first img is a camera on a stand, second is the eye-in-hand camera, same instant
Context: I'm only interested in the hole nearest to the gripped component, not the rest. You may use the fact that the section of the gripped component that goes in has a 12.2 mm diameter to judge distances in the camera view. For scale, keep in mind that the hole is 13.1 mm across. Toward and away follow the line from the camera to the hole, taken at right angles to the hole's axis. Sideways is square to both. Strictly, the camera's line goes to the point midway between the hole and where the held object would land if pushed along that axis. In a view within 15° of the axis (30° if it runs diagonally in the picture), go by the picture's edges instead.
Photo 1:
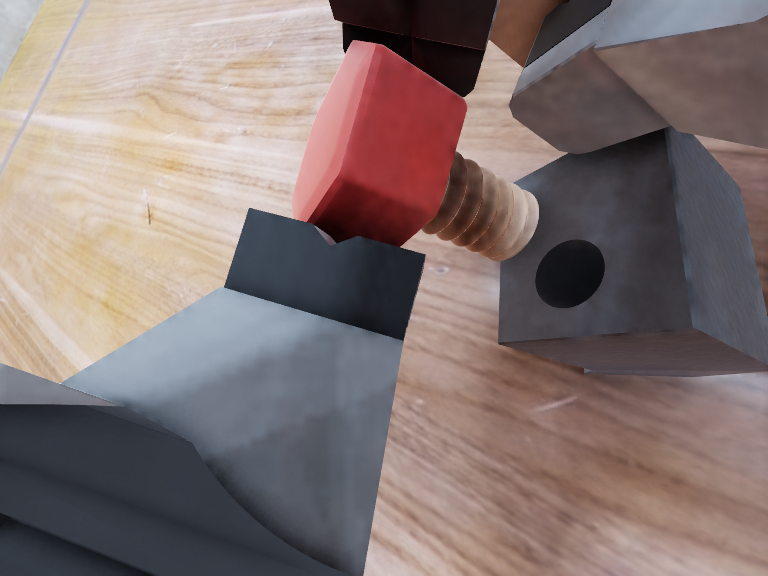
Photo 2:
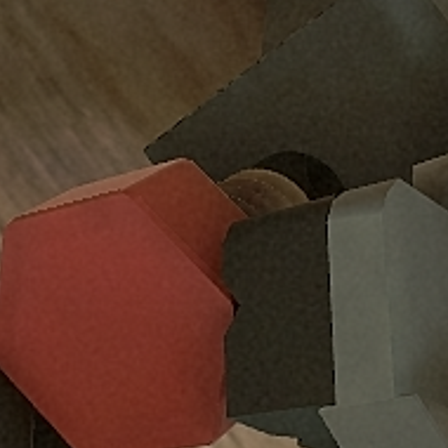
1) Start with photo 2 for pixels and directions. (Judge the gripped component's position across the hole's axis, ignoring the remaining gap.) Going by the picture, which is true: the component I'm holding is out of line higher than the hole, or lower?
higher
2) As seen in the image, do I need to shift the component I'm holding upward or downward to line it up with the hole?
downward
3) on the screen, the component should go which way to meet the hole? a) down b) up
a
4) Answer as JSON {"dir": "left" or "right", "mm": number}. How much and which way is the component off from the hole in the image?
{"dir": "right", "mm": 3}
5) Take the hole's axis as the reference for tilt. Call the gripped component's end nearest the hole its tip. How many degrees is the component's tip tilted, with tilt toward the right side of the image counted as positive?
2°
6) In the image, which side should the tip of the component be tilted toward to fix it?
Left
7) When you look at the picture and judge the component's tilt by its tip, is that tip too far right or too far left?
The tip is too far right.
